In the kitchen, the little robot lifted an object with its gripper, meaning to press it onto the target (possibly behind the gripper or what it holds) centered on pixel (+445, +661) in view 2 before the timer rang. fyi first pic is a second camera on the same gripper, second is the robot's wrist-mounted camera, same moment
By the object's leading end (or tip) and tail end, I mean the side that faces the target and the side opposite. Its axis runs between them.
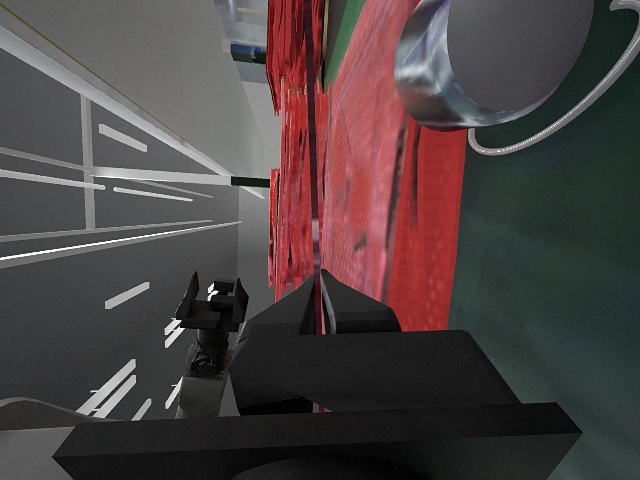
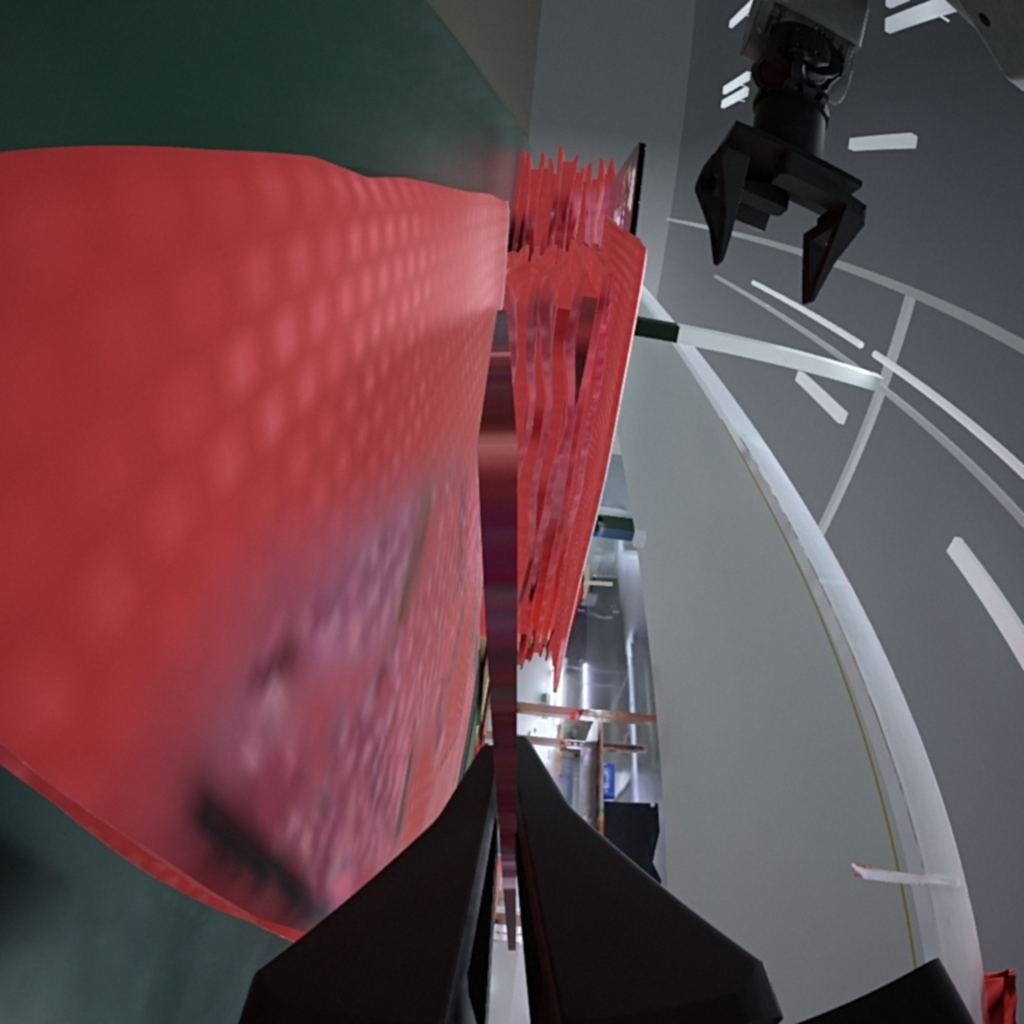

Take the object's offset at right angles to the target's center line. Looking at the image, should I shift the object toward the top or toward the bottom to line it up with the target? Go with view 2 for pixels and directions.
Shift it toward the top of the image.

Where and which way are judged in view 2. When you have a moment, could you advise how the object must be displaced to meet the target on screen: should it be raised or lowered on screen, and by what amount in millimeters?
Raised, 3.3 mm

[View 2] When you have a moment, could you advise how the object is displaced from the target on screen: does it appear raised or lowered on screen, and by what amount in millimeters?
Lowered, 3.3 mm

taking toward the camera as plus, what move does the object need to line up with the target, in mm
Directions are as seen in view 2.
+8.5 mm

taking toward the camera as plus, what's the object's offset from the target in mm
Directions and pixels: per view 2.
-8.5 mm

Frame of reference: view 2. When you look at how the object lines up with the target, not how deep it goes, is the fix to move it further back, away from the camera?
No

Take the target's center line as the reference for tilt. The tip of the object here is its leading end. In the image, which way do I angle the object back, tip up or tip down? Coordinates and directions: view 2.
Tip up

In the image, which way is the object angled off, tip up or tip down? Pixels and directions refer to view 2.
Tip down

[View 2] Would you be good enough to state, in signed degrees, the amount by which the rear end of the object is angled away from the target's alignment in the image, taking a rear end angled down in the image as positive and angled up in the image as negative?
-8.4°
